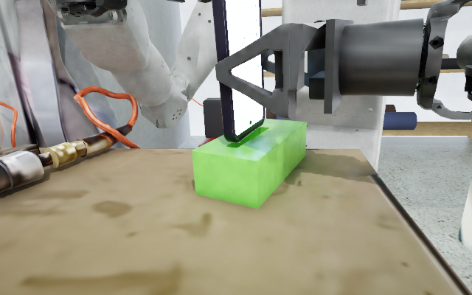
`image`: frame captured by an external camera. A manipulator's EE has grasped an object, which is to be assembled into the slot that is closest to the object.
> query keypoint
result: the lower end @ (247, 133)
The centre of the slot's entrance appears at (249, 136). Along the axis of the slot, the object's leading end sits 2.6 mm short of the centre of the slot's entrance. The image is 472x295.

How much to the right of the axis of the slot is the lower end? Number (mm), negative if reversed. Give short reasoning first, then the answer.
Lower end at (247, 133), slot at (249, 136)
Gap along the axis ≈ 2.6 mm
Pushed straight in, it lands at (247, 135)
Its miss has a component of 2.6 px left
Scale that way ≈ 0.92 px/mm
Offset = 2.6 / 0.92 = 2.8 mm
Answer: -2.8

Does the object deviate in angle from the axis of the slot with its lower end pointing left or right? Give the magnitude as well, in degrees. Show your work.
Lower end at (247, 133)
50 mm back along its center line: (244, 87)
If it were straight, that would be at (245, 86)
The difference has a component of 1.7 px left
At about 0.98 px/mm, that's 1.7 / 0.98 = 1.7 mm
Its tail end leans asin(1.7 / 50) = 2° that way, so its lower end points right
Answer: 2° right

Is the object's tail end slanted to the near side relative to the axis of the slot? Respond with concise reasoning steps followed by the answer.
If it were straight, the object would be seen about 74° from end-on
It's seen about 72° from end-on
Its tail end leans 74 - 72 = 2° to the near side, so its lower end points to the far side
Answer: yes
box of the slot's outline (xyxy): [224, 126, 270, 148]
